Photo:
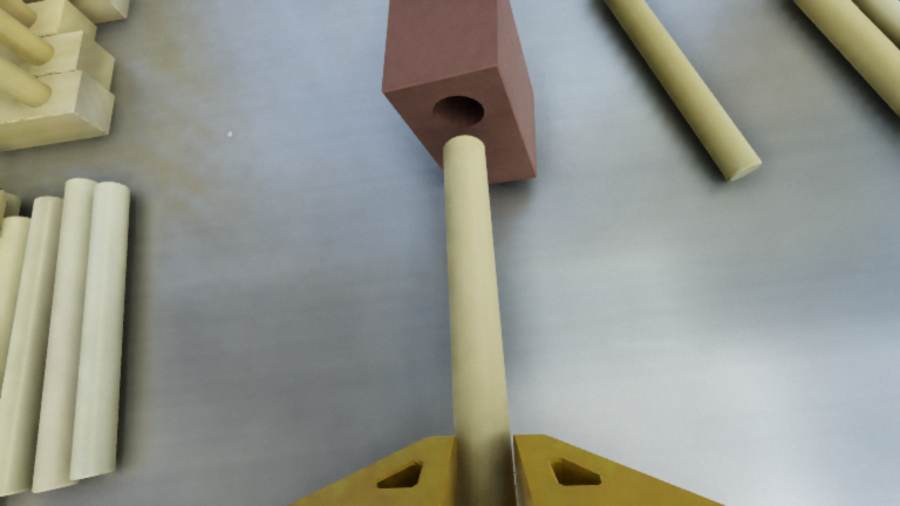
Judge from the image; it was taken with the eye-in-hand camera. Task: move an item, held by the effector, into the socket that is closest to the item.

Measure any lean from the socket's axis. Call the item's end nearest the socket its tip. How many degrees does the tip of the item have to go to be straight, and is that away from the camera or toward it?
7°, toward the camera

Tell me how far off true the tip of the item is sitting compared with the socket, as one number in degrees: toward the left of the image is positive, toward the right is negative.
4°

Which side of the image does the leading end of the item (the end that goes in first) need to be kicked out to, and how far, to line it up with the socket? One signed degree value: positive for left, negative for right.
-4°

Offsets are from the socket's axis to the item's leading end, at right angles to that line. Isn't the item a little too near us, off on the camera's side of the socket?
No

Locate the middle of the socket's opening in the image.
[458, 112]

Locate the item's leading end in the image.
[463, 147]

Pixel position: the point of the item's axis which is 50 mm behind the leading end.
[478, 383]

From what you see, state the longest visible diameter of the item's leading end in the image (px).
41 px

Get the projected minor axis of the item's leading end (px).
26 px

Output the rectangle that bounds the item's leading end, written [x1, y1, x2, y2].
[443, 133, 484, 160]

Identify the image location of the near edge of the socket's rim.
[458, 95]

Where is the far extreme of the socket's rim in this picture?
[458, 128]

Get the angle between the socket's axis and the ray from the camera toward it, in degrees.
54 deg

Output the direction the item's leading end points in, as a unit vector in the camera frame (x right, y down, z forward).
[-0.04, -0.91, 0.41]

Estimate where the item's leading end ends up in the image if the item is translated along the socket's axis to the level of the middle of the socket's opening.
[464, 115]
